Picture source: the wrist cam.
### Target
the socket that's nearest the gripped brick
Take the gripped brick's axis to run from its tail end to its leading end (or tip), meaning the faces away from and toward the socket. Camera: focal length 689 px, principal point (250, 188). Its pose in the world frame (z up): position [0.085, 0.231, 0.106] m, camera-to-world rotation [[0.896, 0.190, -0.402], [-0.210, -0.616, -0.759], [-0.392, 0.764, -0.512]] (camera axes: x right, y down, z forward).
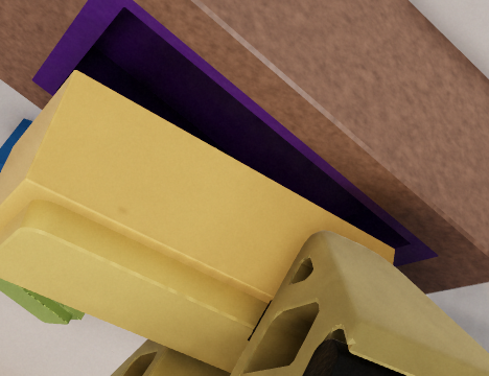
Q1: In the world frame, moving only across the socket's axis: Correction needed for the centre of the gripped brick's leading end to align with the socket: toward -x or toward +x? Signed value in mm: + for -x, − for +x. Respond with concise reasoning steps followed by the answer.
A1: Move to the right ≈ 0.9 mm, along [0.86, -0.52, 0.00]
Move further from the camera ≈ 6.1 mm, along [-0.52, -0.86, 0.00]
x: 0.9 × 0.86 + 6.1 × -0.52 = -2.4 mm
So: 2.4
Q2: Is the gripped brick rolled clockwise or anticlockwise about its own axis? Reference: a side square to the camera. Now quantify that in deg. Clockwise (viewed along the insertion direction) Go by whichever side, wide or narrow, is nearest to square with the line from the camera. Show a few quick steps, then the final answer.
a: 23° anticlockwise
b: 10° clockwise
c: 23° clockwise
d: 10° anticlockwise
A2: Across its leading end, its midline runs from (40, 111) to (338, 268)
Square to the camera, that would run from (31, 146) to (372, 247)
So it's rolled about 23° clockwise
So: c
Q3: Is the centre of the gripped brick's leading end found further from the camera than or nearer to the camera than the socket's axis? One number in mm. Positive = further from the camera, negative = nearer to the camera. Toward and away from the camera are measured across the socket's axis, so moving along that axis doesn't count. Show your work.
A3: Leading end at (204, 197), socket at (228, 165)
Gap along the axis ≈ 12.2 mm
Pushed straight in, it lands at (232, 148)
Its miss has a component of 17.0 px nearer to the camera
Scale that way ≈ 2.77 px/mm
Offset = 17.0 / 2.77 = 6.1 mm
So: -6.1
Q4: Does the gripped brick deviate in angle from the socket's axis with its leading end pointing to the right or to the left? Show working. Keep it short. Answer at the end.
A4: Leading end at (204, 197)
20 mm back along its center line: (174, 300)
If it were straight, that would be at (153, 291)
The difference has a component of 22.8 px to the right
At about 6.06 px/mm, that's 22.8 / 6.06 = 3.8 mm
Its tail end leans asin(3.8 / 20) = 11° that way, so its leading end points to the left
So: Left
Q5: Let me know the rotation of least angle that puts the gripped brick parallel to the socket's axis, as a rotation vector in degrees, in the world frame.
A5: [-6, -9, 0]
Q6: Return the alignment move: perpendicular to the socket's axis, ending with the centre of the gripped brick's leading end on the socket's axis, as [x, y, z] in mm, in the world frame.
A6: [-2.4, -5.7, 0.0]
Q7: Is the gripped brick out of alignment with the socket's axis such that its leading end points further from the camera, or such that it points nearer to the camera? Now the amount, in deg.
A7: 0°
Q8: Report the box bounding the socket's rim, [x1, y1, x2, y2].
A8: [56, 6, 411, 274]
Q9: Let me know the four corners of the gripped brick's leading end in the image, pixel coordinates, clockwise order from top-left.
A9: (75, 68), (396, 248), (290, 284), (12, 146)
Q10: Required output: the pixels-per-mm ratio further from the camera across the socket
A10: 2.7
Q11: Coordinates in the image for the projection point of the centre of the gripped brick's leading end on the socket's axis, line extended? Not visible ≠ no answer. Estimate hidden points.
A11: (201, 213)
